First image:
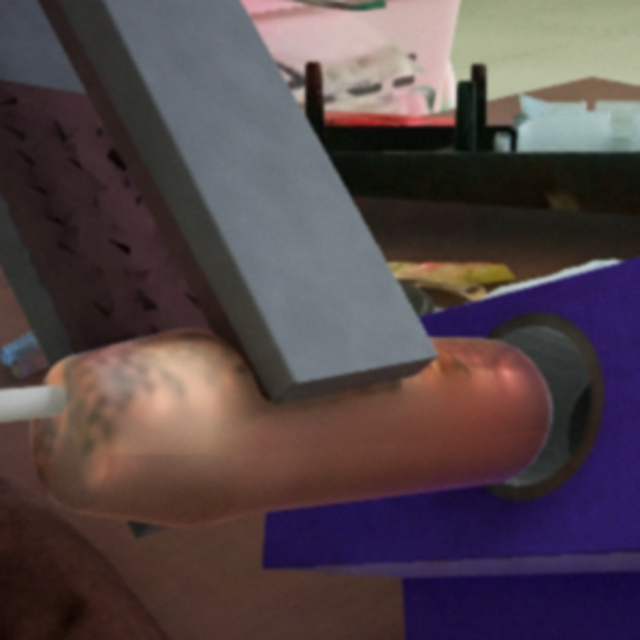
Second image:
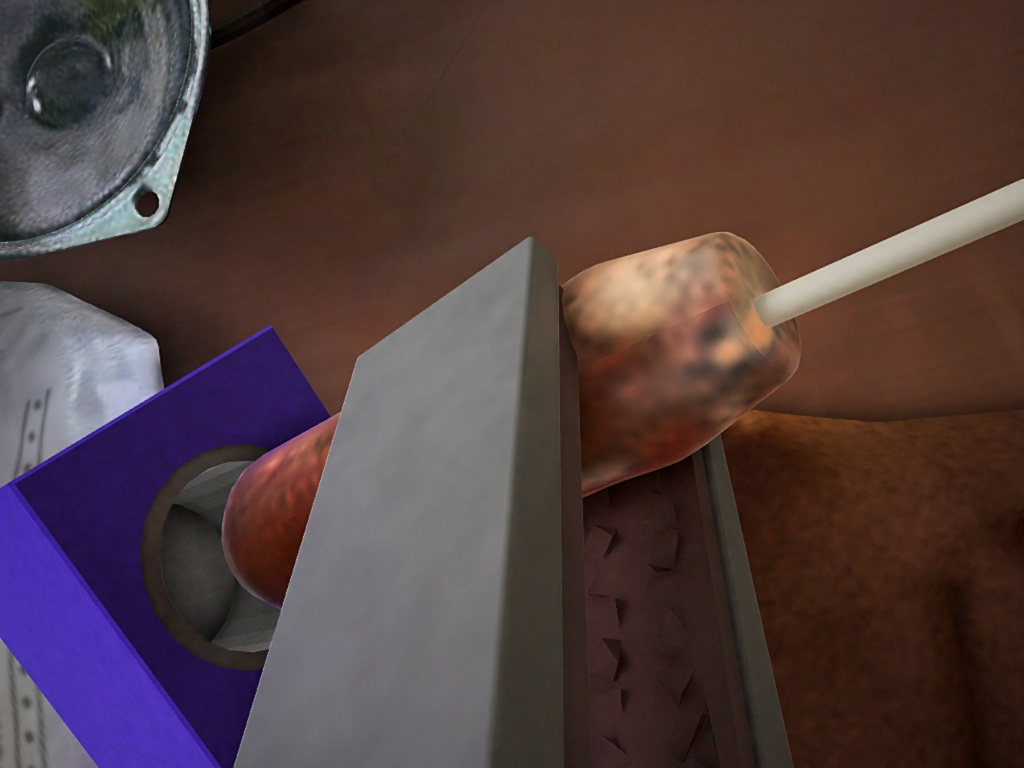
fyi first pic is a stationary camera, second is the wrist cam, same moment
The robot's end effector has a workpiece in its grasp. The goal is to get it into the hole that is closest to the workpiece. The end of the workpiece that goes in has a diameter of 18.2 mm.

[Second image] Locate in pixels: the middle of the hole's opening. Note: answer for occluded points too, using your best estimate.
(251, 553)
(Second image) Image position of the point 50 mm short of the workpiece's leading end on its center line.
(632, 371)
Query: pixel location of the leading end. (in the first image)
(515, 408)
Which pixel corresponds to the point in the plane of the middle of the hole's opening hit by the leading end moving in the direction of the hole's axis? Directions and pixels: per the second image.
(257, 550)
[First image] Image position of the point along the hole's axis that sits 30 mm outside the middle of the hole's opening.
(357, 357)
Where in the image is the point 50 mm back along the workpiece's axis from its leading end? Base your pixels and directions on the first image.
(195, 432)
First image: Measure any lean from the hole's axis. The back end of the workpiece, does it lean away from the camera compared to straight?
No
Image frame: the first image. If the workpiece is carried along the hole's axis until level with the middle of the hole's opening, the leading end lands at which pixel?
(523, 410)
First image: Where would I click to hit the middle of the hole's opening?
(524, 404)
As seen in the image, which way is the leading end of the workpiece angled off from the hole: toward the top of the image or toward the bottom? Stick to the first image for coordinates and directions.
top
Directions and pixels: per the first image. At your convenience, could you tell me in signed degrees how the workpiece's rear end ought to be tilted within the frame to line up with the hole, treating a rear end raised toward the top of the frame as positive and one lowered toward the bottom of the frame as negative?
+11°
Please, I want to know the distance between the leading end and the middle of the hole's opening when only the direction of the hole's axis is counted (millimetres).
2 mm
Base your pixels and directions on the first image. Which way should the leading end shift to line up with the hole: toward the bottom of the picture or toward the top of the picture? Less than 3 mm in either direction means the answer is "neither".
neither
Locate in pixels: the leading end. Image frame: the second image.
(265, 548)
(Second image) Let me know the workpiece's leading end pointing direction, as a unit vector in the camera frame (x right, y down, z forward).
[-0.76, 0.39, 0.53]
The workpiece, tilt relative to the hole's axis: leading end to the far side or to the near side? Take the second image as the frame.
Near side
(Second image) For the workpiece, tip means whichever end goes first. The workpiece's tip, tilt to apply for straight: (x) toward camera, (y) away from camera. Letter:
y
